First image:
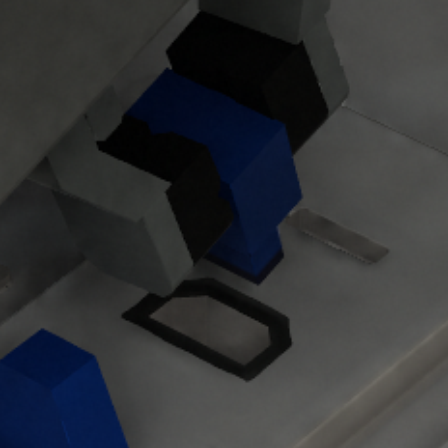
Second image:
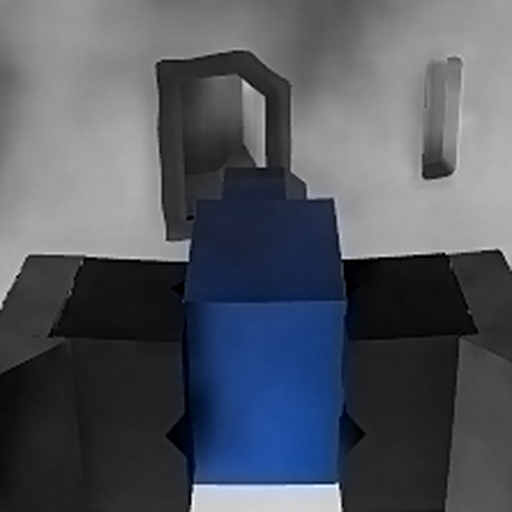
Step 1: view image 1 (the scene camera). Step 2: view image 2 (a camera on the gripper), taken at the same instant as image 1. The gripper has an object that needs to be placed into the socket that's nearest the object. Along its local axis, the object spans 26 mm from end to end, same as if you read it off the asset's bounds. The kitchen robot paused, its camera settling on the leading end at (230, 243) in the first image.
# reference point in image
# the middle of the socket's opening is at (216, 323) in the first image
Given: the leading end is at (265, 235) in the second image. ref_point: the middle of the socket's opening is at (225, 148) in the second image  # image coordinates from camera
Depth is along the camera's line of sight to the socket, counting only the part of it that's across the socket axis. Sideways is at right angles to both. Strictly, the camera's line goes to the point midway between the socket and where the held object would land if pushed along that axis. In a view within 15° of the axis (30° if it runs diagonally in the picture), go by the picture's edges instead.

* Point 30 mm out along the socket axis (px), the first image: (216, 156)
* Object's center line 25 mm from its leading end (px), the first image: (199, 129)
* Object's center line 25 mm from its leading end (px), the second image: (265, 393)
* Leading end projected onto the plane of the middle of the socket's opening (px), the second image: (227, 166)
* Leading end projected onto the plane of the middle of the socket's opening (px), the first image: (230, 329)
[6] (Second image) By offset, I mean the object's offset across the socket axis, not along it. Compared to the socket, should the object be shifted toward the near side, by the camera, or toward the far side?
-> Toward the near side, 2.3 mm.
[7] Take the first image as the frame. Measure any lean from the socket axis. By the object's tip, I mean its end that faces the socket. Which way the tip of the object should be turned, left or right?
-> It should be turned to the left.
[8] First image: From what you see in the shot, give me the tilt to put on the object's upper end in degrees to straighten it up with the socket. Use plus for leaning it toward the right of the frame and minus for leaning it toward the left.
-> 9.9°
